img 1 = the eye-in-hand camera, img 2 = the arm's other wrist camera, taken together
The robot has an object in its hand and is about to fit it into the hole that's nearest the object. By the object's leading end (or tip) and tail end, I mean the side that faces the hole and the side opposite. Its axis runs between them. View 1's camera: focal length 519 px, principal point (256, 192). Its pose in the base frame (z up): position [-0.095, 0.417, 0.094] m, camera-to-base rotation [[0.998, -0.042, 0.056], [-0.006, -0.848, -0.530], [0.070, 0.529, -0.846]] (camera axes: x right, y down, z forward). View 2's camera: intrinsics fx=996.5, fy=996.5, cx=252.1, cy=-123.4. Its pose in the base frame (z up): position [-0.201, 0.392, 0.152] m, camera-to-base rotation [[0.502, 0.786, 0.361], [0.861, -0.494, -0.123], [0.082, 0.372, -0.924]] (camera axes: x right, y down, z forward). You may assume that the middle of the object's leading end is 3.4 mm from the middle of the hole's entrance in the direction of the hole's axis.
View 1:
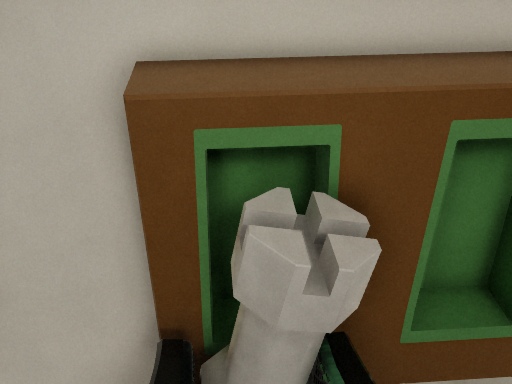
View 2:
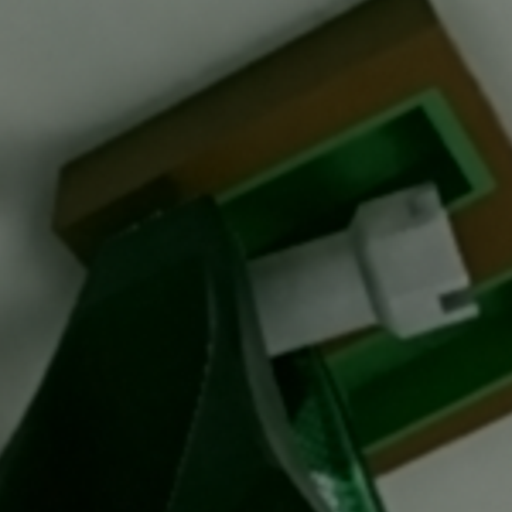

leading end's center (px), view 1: (271, 286)
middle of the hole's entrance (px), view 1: (267, 255)
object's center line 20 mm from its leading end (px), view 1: (285, 373)
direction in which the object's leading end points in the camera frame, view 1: [-0.09, -0.53, 0.84]
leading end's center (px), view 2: (308, 238)
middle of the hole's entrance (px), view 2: (328, 210)
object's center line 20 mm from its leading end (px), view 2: (327, 335)
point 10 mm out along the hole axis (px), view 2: (338, 252)
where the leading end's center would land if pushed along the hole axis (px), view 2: (305, 224)
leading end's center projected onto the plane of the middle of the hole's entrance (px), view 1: (269, 274)
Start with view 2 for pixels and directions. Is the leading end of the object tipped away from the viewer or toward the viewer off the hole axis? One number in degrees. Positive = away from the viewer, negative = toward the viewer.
-1
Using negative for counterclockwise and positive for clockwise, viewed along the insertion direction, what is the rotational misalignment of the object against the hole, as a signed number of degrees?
+12°
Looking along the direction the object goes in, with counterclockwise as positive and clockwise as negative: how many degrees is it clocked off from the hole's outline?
-12°
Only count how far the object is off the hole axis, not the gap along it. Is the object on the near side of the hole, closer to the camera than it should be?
No
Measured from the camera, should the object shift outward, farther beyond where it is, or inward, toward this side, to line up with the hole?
Inward
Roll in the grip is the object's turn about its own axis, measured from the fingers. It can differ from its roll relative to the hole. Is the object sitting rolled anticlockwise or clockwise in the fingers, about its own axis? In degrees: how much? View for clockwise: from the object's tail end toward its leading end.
clockwise, 10°
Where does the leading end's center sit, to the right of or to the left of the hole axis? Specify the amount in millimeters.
left, 4 mm
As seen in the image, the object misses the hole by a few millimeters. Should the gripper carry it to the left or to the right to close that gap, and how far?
To the right, 4 mm
